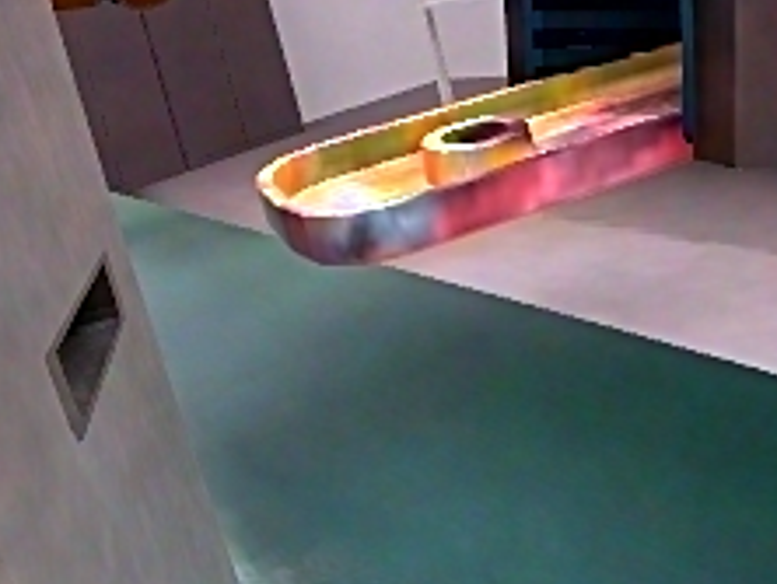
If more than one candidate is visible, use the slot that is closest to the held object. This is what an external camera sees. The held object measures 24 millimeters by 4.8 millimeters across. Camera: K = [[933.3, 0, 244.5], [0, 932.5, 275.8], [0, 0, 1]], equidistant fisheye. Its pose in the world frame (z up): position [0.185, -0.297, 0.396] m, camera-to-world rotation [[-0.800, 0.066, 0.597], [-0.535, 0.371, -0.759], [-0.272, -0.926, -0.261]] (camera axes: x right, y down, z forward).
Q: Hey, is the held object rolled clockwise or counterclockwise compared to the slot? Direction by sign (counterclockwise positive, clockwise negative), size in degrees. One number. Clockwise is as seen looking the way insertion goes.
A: 6.5
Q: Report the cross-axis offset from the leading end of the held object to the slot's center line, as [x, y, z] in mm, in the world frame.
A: [-4.2, 6.0, -3.1]
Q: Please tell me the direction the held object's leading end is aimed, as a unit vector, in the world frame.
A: [0.71, 0.70, 0.00]
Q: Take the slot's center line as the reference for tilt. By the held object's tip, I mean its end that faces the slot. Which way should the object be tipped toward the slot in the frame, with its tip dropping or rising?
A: rising
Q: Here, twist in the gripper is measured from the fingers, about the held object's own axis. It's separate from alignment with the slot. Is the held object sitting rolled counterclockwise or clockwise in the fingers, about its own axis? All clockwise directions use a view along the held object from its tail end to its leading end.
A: Counterclockwise
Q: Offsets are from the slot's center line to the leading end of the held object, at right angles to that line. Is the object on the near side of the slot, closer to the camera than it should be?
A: No
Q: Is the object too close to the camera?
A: No.
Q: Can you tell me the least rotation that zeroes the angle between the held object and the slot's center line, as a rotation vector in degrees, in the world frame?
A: [0, 0, -10]
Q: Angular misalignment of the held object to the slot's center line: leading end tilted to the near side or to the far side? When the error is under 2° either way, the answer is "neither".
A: Near side
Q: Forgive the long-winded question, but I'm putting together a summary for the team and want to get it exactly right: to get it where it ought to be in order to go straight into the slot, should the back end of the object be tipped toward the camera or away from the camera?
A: Toward
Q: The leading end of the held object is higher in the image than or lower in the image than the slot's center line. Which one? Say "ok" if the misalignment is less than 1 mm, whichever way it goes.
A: Higher
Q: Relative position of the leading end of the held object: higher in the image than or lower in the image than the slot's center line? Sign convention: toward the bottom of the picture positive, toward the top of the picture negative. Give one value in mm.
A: -4.8
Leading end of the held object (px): [274, 222]
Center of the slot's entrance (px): [93, 332]
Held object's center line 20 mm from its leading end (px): [479, 157]
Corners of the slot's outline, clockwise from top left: [103, 262], [121, 317], [82, 424], [55, 351]
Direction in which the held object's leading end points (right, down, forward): [-0.94, 0.31, -0.11]
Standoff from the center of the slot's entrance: 16.5 mm
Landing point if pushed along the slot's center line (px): [94, 273]
